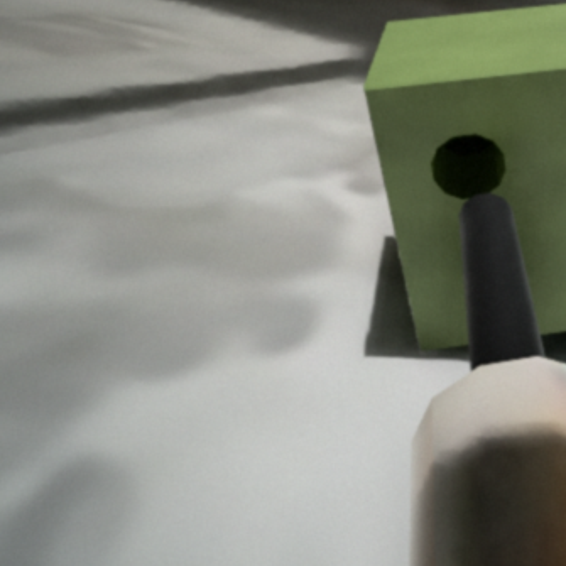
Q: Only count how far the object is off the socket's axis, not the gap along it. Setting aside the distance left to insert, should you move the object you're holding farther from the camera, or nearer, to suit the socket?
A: Nearer

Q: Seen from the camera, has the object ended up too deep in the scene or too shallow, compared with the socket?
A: Too deep

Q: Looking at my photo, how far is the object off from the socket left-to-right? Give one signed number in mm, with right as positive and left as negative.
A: +2 mm
